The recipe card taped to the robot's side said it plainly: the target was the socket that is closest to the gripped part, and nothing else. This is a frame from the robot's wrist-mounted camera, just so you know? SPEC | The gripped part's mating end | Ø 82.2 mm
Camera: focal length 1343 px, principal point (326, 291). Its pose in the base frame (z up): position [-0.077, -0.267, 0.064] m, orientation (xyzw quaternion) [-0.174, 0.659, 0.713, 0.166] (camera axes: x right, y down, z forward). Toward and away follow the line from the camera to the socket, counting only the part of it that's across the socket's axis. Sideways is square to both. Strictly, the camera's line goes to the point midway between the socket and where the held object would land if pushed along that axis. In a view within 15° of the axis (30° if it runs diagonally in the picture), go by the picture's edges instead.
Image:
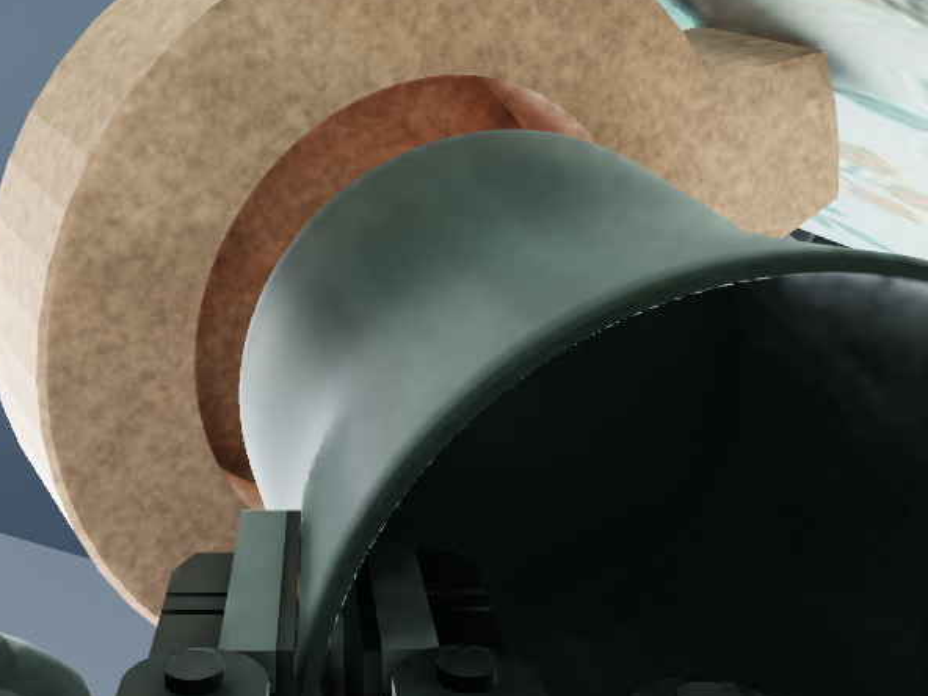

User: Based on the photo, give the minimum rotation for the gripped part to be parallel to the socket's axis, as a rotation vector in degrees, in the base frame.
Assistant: [5, -3, -17]
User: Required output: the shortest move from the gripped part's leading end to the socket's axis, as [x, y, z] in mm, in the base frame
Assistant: [4.6, -2.7, -2.5]
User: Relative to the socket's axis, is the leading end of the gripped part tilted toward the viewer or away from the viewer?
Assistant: away
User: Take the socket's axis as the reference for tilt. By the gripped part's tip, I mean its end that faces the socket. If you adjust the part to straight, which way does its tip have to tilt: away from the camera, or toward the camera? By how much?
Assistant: Toward the camera, 16 degrees
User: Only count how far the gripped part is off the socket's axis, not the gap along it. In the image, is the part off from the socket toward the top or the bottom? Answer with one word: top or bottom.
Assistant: bottom
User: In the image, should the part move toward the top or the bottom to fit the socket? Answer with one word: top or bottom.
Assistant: top
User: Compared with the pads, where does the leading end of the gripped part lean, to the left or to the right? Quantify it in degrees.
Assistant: 8 degrees left
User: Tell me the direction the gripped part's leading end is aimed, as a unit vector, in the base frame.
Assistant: [0.23, 0.97, -0.10]
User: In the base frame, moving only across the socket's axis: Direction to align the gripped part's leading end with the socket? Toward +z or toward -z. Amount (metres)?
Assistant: 0.002 m -z
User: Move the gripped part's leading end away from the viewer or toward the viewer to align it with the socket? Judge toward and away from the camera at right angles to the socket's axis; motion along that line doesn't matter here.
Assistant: toward
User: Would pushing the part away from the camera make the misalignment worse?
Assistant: Yes
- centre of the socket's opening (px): (432, 327)
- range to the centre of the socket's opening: 22.6 cm
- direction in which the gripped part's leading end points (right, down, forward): [-0.15, -0.27, 0.95]
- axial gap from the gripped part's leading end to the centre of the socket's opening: 0.014 m
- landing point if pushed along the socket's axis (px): (447, 351)
